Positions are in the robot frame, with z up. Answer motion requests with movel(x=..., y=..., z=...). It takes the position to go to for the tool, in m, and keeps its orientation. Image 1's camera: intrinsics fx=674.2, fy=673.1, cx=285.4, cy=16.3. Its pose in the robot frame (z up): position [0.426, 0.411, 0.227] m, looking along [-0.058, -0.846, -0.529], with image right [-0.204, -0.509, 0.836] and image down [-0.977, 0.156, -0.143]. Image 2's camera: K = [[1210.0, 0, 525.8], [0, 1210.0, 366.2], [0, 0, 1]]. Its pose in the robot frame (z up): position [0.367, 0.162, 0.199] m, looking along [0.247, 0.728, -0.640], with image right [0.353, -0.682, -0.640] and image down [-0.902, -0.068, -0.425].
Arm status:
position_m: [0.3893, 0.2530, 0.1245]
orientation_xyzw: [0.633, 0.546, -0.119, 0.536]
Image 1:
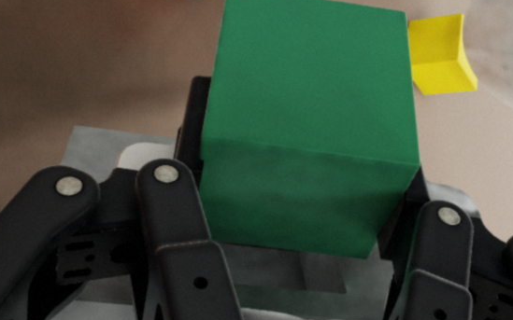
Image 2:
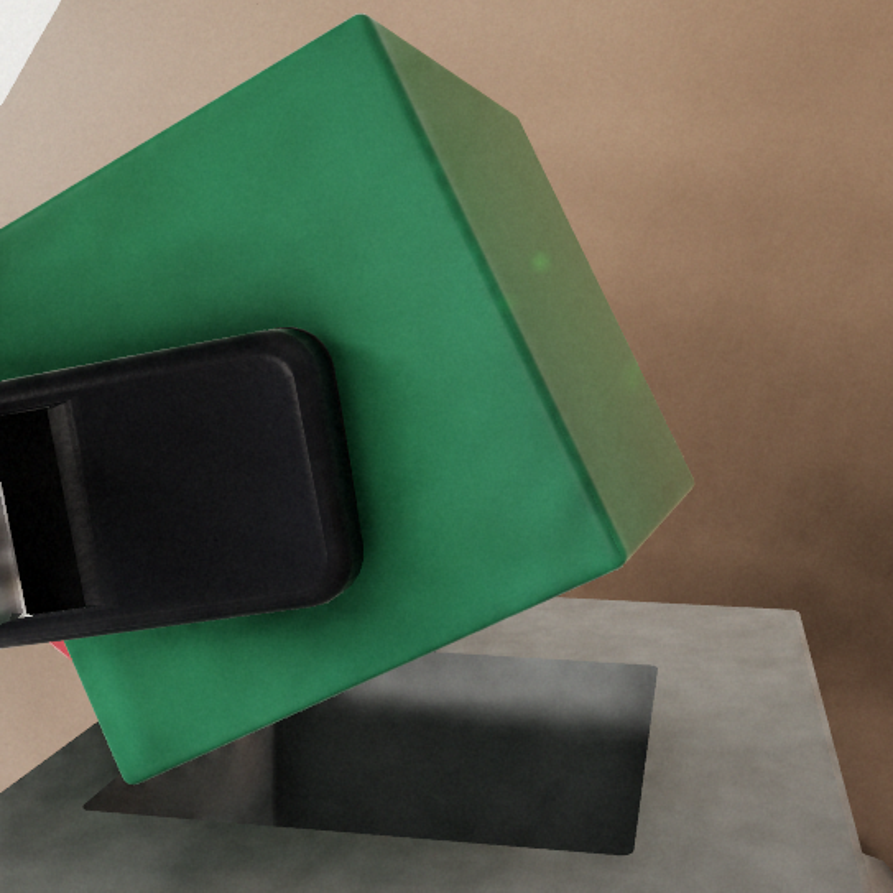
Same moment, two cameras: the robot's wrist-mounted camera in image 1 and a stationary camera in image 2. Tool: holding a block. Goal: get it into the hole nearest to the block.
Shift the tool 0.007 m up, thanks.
movel(x=0.3893, y=0.2530, z=0.1315)
